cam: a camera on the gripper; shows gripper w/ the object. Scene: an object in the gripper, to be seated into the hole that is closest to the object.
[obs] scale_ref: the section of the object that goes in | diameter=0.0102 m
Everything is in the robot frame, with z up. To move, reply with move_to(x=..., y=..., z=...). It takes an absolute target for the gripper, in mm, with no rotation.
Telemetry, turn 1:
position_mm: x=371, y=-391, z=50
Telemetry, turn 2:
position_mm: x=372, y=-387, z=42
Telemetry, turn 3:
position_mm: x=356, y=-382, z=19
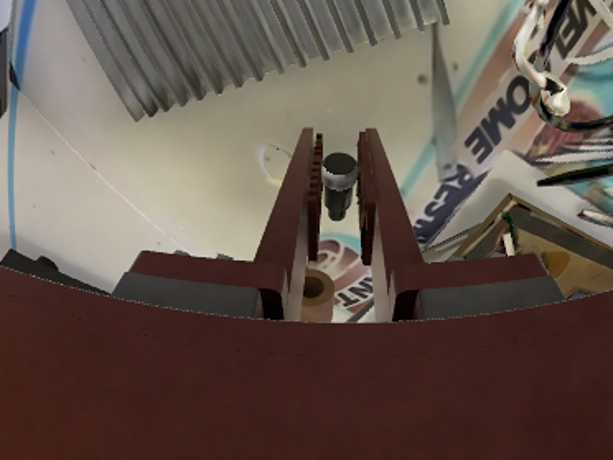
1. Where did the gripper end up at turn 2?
x=372, y=-387, z=42
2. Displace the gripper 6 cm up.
move_to(x=356, y=-382, z=79)
